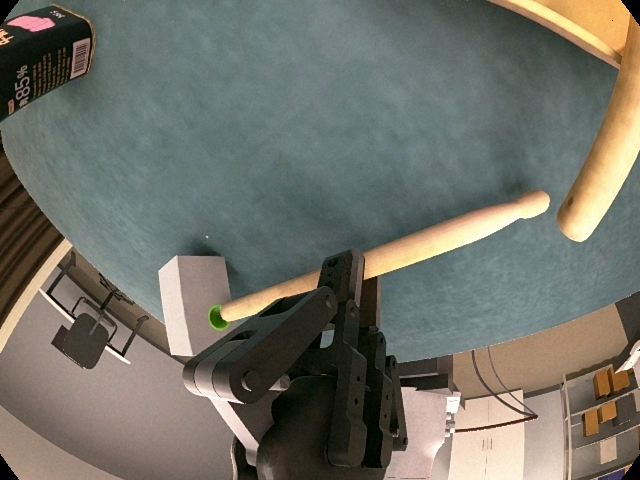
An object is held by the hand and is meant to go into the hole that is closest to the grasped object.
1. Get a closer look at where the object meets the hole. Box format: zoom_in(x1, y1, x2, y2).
zoom_in(190, 270, 290, 370)
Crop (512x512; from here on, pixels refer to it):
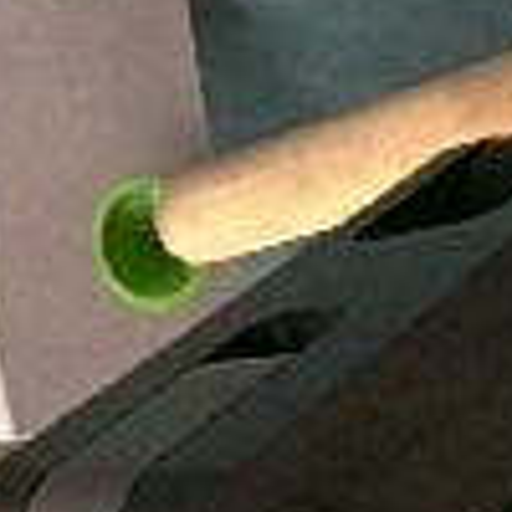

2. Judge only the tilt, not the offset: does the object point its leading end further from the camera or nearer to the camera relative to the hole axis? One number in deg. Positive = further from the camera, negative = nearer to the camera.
-8

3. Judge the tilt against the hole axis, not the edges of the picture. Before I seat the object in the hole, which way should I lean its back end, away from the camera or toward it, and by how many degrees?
Toward the camera, by 8 degrees.

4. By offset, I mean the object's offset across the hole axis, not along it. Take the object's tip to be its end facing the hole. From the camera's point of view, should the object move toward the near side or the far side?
Toward the near side.

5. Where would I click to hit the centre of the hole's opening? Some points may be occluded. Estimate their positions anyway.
(150, 243)

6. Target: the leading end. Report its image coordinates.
(182, 220)

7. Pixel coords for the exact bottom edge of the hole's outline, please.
(165, 298)

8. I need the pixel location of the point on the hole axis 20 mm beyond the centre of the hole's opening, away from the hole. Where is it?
(212, 229)

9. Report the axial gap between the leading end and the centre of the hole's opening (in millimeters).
2 mm

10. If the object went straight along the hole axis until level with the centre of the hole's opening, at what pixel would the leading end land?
(175, 222)

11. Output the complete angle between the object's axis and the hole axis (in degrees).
9°
